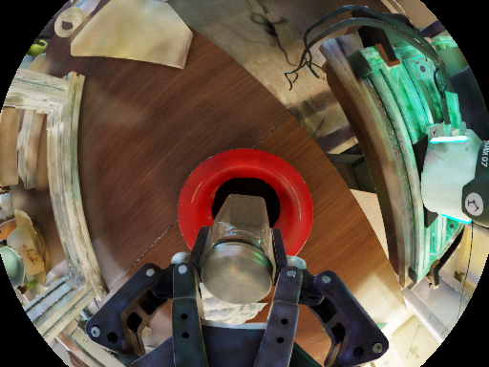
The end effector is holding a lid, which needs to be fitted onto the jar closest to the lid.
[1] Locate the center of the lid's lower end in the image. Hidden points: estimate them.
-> [238, 270]
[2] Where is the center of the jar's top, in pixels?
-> [238, 266]
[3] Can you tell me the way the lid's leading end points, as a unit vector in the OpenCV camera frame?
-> [0.04, -0.26, 0.97]
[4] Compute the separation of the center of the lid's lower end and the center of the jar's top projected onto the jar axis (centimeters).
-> 0.4
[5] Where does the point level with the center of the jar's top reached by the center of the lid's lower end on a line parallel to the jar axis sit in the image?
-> [238, 266]
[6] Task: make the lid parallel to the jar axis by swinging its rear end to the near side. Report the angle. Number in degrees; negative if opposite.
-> 6
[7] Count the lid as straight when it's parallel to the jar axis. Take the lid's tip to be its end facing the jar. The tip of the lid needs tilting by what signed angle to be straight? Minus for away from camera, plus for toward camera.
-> -6°
